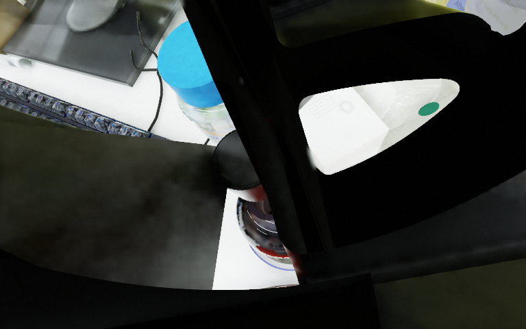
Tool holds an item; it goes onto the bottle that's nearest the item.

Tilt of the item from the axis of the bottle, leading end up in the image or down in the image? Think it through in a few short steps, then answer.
Leading end at (257, 172)
20 mm back along its center line: (243, 155)
If it were straight, that would be at (245, 157)
The difference has a component of 2.0 px up in the image
At about 2.49 px/mm, that's 2.0 / 2.49 = 0.8 mm
Its rear end leans asin(0.8 / 20) = 2° that way, so its leading end points down in the image
Answer: Down
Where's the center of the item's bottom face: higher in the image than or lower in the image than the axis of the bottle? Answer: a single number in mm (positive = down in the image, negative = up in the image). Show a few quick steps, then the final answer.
Leading end at (257, 172), bottle at (269, 197)
Gap along the axis ≈ 10.4 mm
Pushed straight on, it lands at (262, 178)
Its miss has a component of 18.4 px up in the image
Scale that way ≈ 2.02 px/mm
Offset = 18.4 / 2.02 = 9.1 mm
Answer: -9.1
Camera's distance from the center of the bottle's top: 11.6 cm
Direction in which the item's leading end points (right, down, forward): [0.24, 0.35, 0.90]
